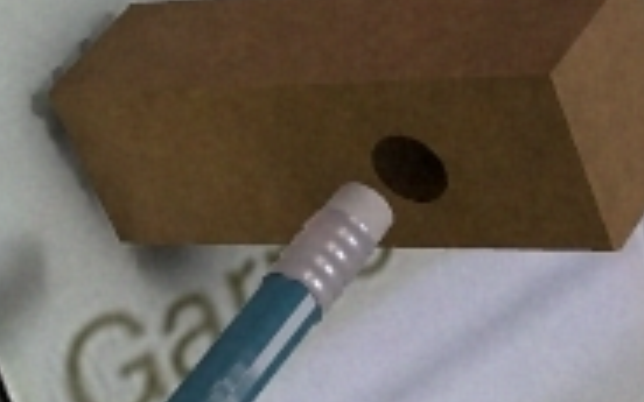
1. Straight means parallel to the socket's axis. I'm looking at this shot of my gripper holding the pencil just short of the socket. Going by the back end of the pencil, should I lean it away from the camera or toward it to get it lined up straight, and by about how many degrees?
Toward the camera, 5.2°
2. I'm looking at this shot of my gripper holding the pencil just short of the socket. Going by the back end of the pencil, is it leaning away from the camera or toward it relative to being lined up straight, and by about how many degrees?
Away from the camera, 5.2°
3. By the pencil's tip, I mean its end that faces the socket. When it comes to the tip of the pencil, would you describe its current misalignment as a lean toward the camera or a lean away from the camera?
Toward
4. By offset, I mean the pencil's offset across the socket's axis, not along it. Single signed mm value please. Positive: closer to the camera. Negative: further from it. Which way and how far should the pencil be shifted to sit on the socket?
-4.8
